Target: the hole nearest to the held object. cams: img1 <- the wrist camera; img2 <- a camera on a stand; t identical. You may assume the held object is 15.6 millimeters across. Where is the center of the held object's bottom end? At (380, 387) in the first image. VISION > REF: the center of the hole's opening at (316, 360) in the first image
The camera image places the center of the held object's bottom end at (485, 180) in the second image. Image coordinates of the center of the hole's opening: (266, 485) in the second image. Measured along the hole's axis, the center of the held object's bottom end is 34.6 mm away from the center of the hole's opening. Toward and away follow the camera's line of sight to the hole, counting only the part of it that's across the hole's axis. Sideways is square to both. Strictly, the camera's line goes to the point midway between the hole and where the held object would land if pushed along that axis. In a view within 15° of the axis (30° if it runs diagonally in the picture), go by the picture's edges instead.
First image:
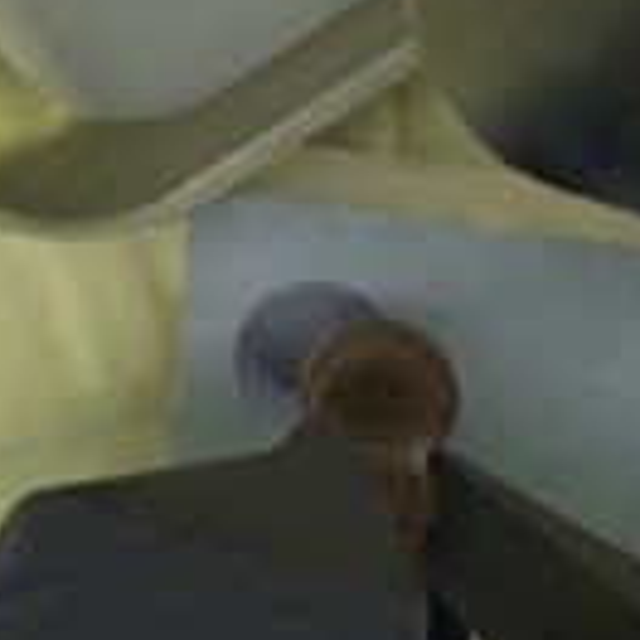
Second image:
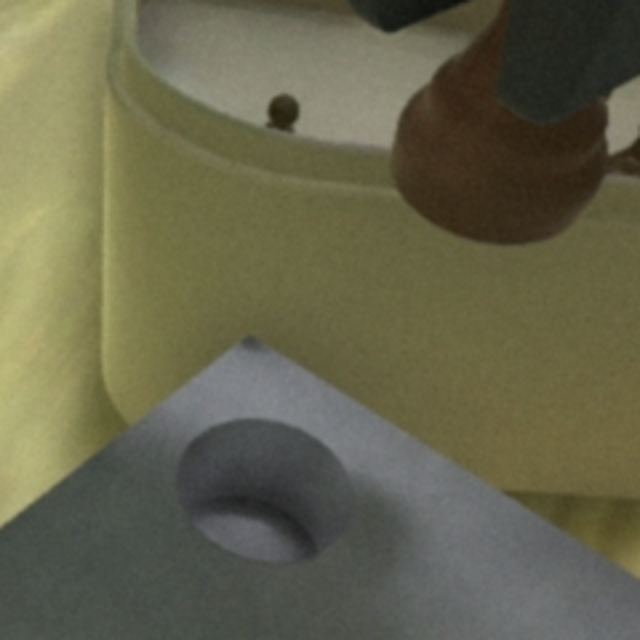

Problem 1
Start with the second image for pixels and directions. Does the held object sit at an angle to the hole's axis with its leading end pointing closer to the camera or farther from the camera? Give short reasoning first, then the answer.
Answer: If it were straight, the held object would be seen about 65° from end-on
It's seen about 57° from end-on
Its back end leans 65 - 57 = 8° closer to the camera, so its leading end points farther from the camera
So: Farther
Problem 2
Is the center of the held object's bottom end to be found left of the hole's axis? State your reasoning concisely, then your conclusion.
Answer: Leading end at (485, 180), hole at (266, 485)
Gap along the axis ≈ 34.6 mm
Pushed straight in, it lands at (358, 464)
Its miss has a component of 79.3 px right
Scale that way ≈ 9.08 px/mm
Offset = 79.3 / 9.08 = 8.7 mm
So: No
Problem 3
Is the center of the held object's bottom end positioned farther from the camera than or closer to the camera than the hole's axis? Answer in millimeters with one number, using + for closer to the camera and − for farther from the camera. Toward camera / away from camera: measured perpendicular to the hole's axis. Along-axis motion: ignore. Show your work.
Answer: The second image: leading end at (485, 180), hole at (266, 485)
The first image: leading end at (380, 387), hole at (316, 360)
Let g be the gap along the axis, d the offset away from the second image's camera, and s the offset to the right in the second image
s ≈ 8.7 mm
In the second image it looks 27.7 mm out along the axis: 0.65 g + 0.76 d - 0.06 s = 27.7
In the first image it looks 2.1 mm out along the axis: 0.33 g - 0.91 d - 0.26 s = 2.1
Solving: g = 34.4 mm, d = 7.7 mm
So: -7.7
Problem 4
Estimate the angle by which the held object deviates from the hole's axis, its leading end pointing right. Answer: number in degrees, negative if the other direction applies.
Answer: 2
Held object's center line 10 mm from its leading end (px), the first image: (380, 438)
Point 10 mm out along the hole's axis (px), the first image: (314, 389)
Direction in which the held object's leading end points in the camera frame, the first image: [-0.02, -0.53, 0.84]
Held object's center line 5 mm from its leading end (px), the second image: (510, 120)
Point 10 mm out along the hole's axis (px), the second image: (285, 422)
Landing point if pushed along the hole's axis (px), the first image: (376, 286)
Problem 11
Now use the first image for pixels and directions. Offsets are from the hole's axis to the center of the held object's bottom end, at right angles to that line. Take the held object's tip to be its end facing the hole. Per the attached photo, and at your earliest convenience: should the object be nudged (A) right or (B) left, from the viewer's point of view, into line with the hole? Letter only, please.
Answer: B
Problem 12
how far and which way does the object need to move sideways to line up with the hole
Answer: 6.8 mm left
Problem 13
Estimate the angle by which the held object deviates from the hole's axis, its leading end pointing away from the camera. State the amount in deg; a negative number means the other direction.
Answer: -8
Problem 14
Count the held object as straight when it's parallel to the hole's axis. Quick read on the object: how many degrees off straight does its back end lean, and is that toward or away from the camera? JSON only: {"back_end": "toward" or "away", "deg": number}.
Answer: {"back_end": "away", "deg": 8}
